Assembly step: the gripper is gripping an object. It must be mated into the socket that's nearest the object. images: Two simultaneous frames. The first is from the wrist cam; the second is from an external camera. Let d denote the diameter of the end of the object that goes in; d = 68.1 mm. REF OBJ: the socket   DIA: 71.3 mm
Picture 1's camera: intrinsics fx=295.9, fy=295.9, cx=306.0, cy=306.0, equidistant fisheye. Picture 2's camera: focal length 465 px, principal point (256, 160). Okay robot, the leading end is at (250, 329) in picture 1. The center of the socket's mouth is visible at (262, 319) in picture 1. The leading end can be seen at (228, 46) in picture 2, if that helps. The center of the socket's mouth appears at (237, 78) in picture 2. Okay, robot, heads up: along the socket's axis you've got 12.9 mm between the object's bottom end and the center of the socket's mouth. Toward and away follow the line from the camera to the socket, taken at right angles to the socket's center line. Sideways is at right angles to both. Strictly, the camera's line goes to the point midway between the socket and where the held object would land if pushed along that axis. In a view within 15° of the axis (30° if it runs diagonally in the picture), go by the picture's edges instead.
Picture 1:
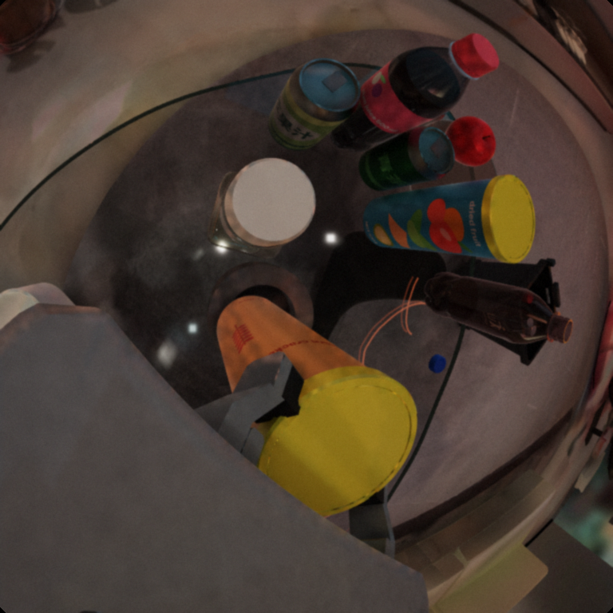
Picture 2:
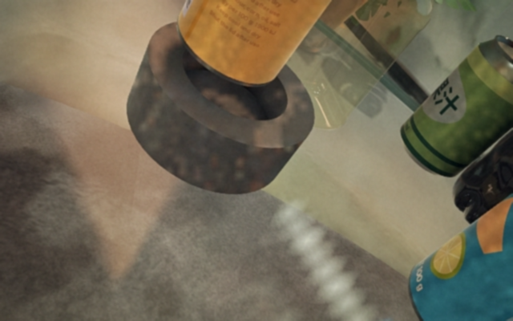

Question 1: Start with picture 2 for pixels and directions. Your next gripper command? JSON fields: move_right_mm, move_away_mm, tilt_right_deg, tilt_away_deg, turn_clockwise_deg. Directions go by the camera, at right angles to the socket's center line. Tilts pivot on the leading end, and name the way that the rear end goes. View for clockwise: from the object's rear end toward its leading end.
{"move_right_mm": 13.8, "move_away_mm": -5.9, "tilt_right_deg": -3, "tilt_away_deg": 1, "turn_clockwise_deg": 0}
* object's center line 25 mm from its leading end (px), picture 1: (255, 336)
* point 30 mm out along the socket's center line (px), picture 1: (267, 327)
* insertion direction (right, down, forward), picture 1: [-0.31, -0.22, 0.93]
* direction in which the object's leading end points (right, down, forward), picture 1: [-0.35, -0.18, 0.92]
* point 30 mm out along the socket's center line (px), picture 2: (259, 39)
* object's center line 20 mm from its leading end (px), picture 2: (244, 20)
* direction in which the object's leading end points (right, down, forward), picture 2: [-0.50, 0.60, 0.63]
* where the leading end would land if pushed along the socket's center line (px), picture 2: (219, 62)
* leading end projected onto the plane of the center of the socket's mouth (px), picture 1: (249, 325)
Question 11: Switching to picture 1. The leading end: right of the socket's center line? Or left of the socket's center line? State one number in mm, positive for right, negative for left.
-15.0
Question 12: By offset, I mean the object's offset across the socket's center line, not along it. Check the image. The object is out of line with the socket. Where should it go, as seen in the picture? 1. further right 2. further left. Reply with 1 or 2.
1
